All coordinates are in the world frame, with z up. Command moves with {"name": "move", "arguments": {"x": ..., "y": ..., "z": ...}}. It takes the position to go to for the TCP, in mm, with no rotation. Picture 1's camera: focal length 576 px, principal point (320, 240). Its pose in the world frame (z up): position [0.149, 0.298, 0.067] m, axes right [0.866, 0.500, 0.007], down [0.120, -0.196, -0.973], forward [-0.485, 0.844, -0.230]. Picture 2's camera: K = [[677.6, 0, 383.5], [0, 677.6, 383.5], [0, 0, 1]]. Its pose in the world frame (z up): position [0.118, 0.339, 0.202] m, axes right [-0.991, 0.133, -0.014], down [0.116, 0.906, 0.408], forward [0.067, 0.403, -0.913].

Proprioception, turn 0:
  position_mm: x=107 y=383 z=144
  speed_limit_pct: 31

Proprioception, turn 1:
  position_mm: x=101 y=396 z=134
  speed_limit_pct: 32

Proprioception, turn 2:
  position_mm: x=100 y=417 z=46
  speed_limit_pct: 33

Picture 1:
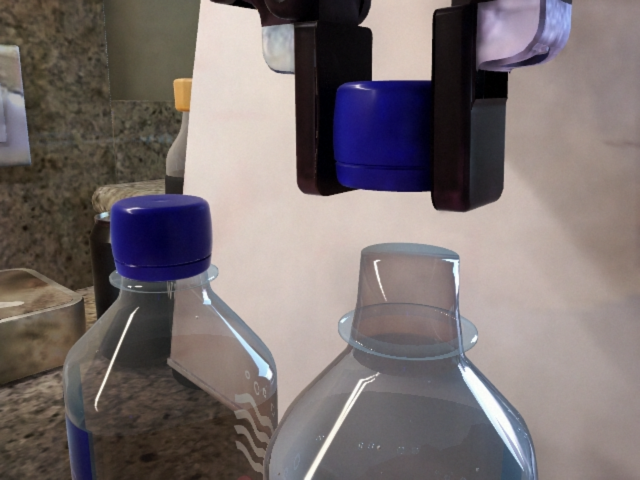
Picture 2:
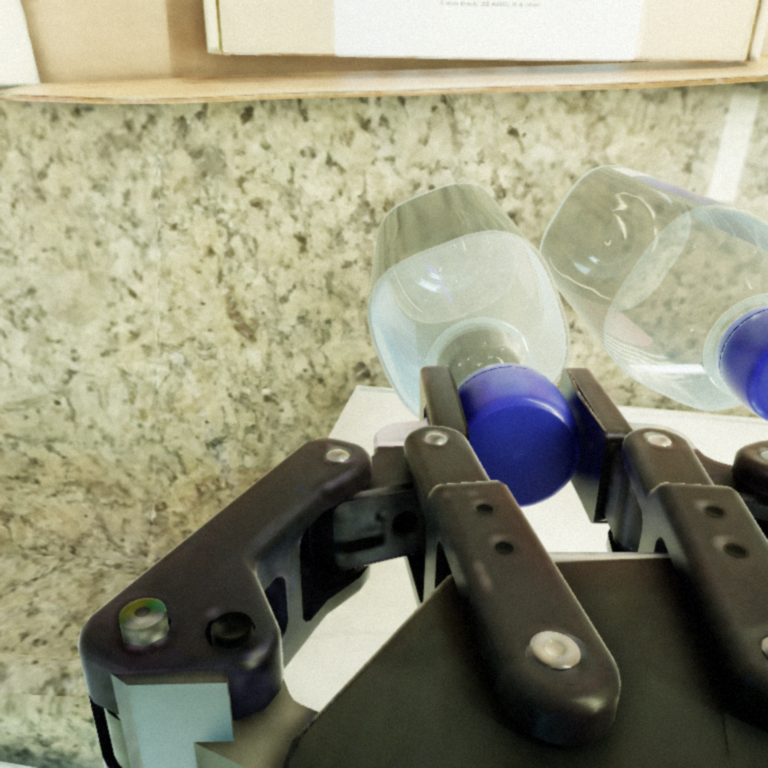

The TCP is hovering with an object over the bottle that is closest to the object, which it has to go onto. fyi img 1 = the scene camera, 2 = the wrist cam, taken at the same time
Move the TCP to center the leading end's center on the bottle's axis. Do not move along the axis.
{"name": "move", "arguments": {"x": 102, "y": 420, "z": 46}}
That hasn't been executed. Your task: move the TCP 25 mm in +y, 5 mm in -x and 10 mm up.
{"name": "move", "arguments": {"x": 95, "y": 442, "z": 56}}
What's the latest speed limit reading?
33%
